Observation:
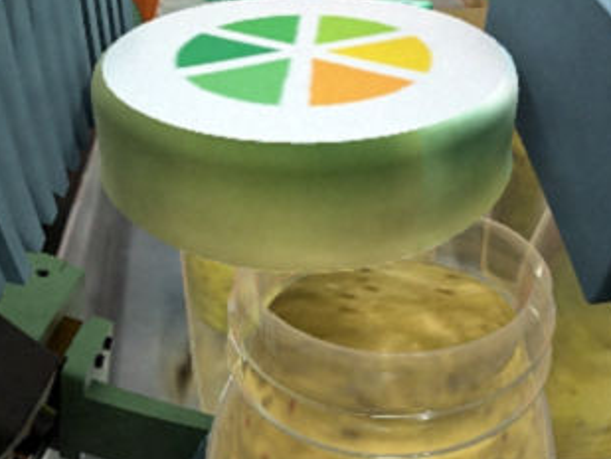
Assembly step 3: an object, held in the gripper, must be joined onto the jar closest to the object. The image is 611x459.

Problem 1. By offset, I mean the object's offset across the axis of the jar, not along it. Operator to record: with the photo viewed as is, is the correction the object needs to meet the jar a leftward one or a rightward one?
Rightward
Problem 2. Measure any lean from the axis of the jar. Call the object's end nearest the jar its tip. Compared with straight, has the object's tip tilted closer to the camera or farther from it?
Farther from the camera.
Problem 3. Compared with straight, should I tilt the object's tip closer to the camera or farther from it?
Closer to the camera.
